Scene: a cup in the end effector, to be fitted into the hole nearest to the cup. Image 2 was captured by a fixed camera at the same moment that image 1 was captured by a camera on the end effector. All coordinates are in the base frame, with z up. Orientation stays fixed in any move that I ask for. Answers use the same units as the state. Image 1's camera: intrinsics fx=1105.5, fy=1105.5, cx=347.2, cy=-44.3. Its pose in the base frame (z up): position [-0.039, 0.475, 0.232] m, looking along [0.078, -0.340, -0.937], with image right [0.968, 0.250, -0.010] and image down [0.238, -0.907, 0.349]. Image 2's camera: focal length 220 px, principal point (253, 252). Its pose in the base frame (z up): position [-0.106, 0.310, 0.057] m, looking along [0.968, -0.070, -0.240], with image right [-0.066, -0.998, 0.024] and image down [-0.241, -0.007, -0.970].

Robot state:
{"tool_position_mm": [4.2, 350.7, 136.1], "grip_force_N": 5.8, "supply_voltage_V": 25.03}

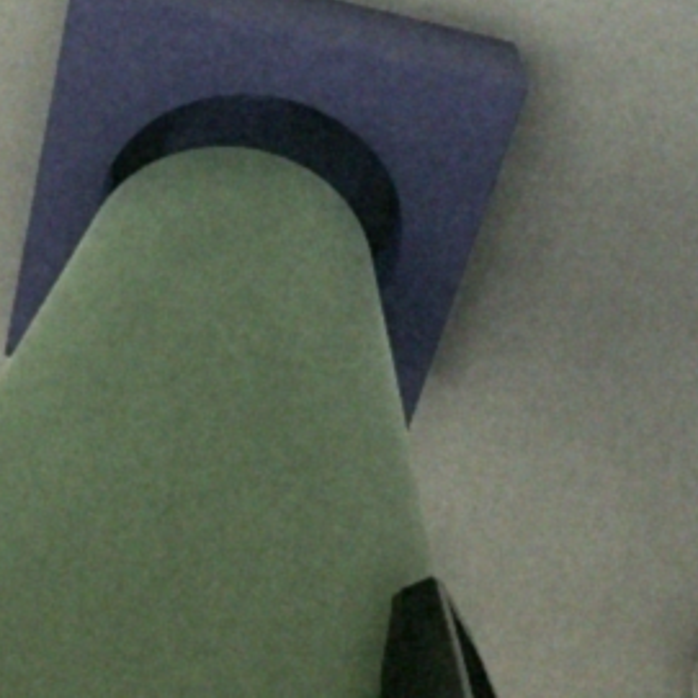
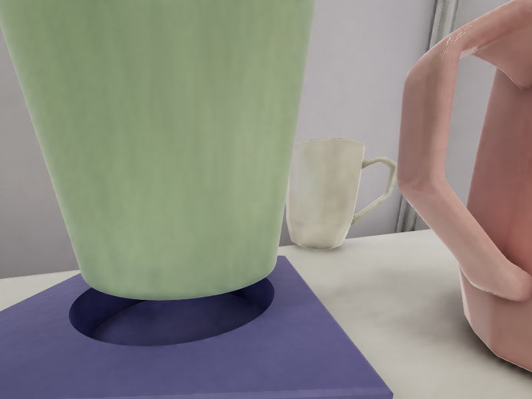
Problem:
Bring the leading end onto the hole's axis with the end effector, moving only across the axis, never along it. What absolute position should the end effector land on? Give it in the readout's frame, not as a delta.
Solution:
[7.0, 353.7, 136.1]
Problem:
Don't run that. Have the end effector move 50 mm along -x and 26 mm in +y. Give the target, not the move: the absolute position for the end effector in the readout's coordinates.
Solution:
[-45.8, 376.7, 136.1]
